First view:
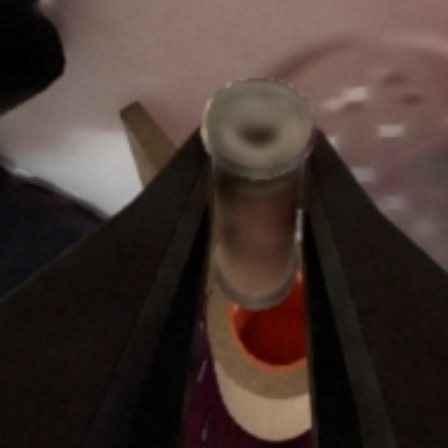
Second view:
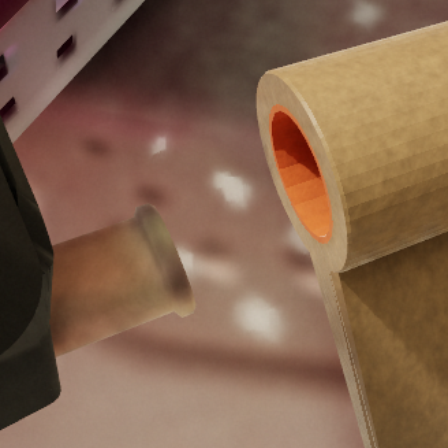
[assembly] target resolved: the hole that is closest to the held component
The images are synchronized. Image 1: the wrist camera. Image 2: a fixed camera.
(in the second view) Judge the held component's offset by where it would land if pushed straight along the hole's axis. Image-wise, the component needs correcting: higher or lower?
Higher

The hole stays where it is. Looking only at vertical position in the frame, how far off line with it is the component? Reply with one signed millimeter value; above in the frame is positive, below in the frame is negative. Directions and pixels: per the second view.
-6 mm

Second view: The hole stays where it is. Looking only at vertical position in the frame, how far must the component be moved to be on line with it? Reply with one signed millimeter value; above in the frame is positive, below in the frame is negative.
+6 mm

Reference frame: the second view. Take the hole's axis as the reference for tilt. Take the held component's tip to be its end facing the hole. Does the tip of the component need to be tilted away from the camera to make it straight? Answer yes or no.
yes
